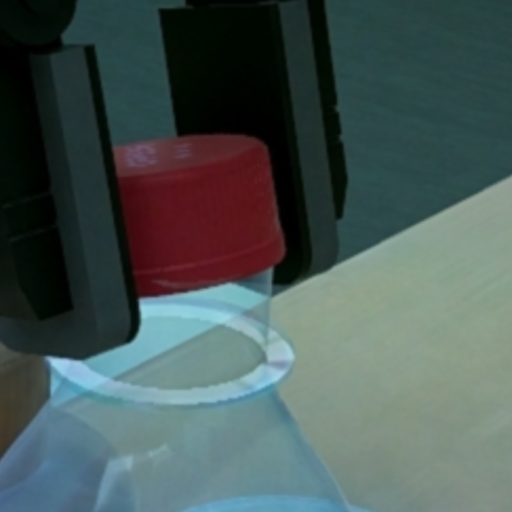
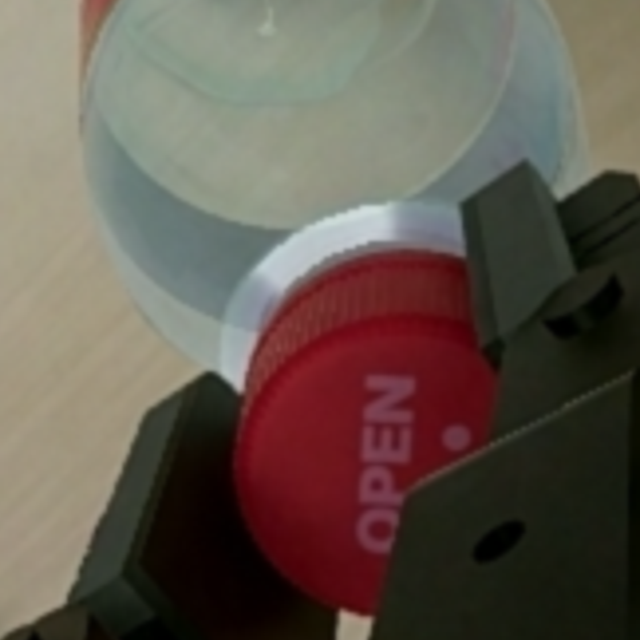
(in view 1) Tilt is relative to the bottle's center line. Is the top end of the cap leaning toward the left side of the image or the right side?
Left side
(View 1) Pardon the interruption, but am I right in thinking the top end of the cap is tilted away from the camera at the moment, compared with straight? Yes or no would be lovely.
Yes
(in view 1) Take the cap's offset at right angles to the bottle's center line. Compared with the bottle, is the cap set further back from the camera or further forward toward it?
Further back
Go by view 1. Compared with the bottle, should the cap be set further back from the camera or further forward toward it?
Further forward
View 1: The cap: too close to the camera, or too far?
Too far
